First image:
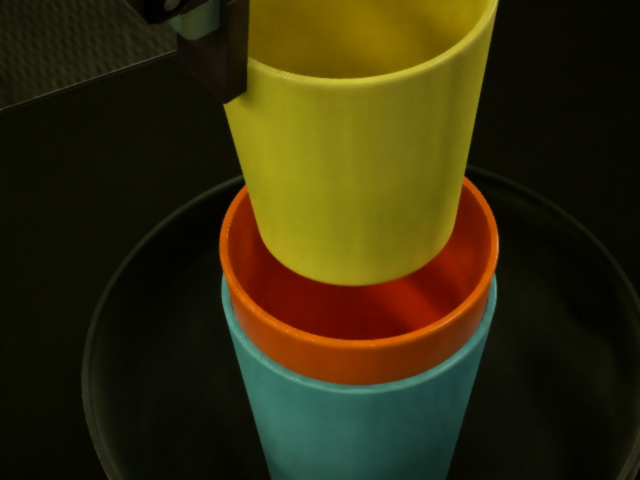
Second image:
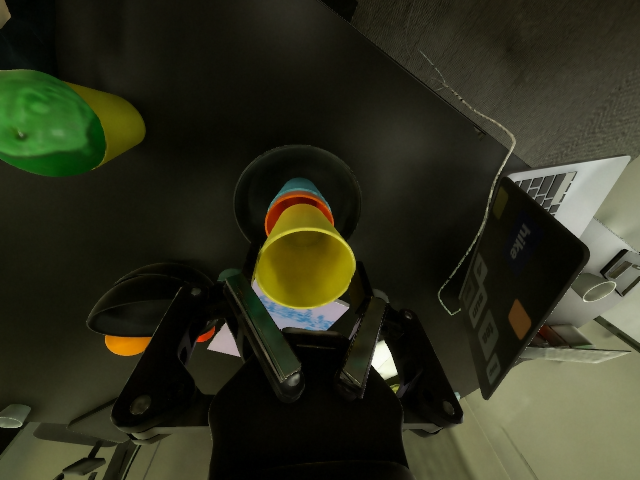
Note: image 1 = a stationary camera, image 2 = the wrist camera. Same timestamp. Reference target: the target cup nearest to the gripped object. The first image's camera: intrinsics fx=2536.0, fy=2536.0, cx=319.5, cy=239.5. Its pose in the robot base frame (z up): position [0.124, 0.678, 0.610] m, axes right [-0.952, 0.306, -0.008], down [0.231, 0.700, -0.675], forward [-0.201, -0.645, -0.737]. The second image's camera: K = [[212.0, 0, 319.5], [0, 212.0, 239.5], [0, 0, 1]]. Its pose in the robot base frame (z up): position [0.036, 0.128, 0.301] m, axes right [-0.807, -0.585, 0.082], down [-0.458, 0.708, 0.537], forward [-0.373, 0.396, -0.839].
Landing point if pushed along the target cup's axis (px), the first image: (356, 228)
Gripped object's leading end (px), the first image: (356, 219)

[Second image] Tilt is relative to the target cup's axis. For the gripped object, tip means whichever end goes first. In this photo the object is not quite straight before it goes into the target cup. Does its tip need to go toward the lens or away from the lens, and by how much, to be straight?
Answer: Toward the lens, 3°

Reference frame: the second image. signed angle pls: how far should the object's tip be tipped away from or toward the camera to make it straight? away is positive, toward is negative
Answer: -3°
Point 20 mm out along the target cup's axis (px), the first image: (359, 190)
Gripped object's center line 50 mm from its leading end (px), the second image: (304, 250)

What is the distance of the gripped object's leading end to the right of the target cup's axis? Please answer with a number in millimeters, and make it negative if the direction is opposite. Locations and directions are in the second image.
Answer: 2.9

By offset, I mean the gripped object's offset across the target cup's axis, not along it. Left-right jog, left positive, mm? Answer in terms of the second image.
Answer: 2.9 mm

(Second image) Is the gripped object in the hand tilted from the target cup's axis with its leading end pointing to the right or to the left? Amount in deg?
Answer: Left, 1°
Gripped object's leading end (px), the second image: (302, 226)
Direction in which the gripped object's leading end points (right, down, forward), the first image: [0.04, 0.72, 0.70]
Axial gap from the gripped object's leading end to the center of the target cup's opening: 3.7 mm

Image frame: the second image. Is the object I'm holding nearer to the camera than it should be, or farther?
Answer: It's nearer than it should be.

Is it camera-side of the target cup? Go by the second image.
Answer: Yes.
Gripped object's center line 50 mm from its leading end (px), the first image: (350, 83)
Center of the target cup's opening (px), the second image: (299, 227)
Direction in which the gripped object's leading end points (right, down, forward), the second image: [-0.11, -0.48, 0.87]
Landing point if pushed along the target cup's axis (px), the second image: (302, 225)
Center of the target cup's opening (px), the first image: (359, 239)
